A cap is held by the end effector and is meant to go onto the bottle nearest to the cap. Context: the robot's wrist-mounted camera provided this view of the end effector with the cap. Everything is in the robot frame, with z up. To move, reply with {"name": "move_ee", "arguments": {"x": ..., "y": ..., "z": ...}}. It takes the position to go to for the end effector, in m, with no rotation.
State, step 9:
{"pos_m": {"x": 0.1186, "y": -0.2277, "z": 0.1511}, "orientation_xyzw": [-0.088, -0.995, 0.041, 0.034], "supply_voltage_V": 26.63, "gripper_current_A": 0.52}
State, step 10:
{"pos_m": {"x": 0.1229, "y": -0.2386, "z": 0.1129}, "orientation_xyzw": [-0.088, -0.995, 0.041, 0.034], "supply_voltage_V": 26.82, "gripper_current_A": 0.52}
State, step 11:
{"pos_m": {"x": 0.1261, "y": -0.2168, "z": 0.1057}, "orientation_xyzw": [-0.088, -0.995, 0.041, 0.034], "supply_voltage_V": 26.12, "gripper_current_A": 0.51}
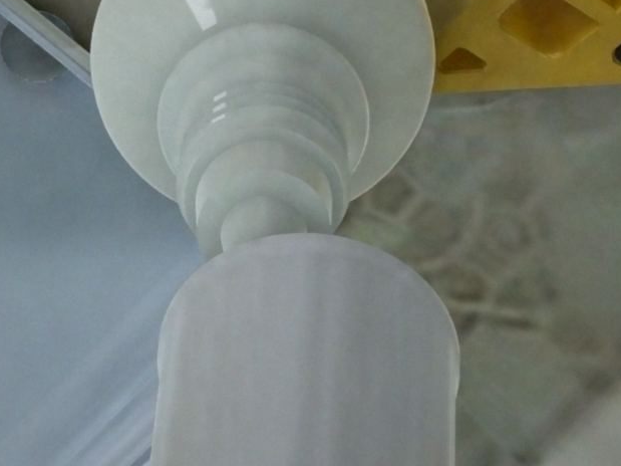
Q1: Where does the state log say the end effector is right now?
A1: {"x": 0.1261, "y": -0.2168, "z": 0.1057}
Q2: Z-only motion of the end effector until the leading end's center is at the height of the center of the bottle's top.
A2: {"name": "move_ee", "arguments": {"x": 0.1261, "y": -0.2168, "z": 0.0943}}
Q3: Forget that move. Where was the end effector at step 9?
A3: {"x": 0.1186, "y": -0.2277, "z": 0.1511}
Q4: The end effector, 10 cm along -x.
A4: {"name": "move_ee", "arguments": {"x": 0.0261, "y": -0.2168, "z": 0.1057}}
